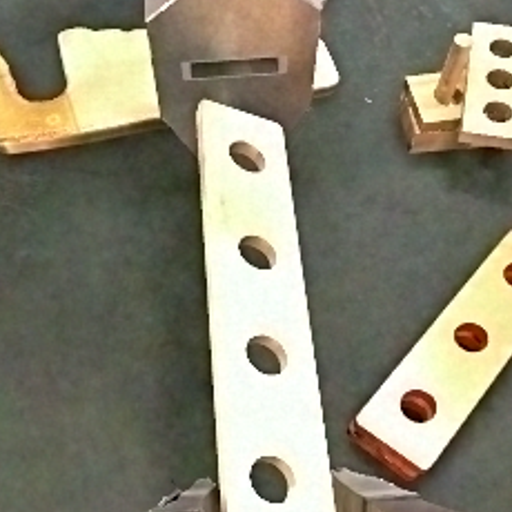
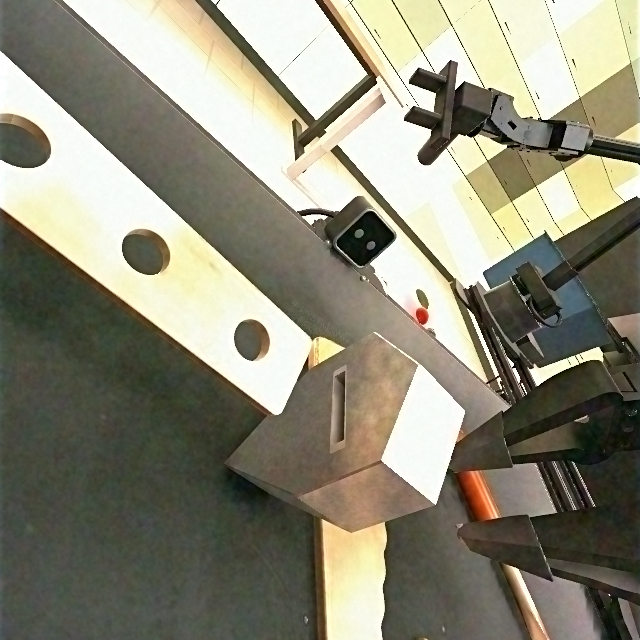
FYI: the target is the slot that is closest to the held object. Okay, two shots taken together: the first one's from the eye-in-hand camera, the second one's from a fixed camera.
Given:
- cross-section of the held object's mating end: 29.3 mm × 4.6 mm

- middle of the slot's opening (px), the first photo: [234, 67]
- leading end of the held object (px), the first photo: [239, 116]
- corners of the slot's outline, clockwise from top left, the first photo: [189, 63], [279, 56], [278, 72], [191, 78]
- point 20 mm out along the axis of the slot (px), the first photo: [238, 110]
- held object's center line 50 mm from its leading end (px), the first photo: [252, 236]
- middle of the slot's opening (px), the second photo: [338, 405]
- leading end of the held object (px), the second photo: [293, 378]
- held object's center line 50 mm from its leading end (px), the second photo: [168, 273]
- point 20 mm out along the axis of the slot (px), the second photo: [299, 371]
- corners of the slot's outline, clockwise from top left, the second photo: [334, 376], [345, 370], [344, 439], [331, 445]
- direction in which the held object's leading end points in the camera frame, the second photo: [0.64, 0.62, 0.45]
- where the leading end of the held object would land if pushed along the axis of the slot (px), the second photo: [331, 409]
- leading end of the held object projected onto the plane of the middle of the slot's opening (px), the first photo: [236, 77]
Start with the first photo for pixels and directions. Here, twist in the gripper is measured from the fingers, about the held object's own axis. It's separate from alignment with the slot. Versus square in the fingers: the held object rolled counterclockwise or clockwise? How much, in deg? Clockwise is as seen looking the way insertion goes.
clockwise, 22 degrees
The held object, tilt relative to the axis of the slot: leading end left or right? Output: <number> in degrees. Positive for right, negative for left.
-1
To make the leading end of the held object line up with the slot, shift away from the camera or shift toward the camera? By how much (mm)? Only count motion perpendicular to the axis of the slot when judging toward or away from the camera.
toward, 3.1 mm
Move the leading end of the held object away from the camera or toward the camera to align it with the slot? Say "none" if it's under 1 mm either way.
toward
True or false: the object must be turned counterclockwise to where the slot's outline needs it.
True
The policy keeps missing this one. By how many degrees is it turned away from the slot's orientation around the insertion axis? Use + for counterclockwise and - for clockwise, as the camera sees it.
-23°
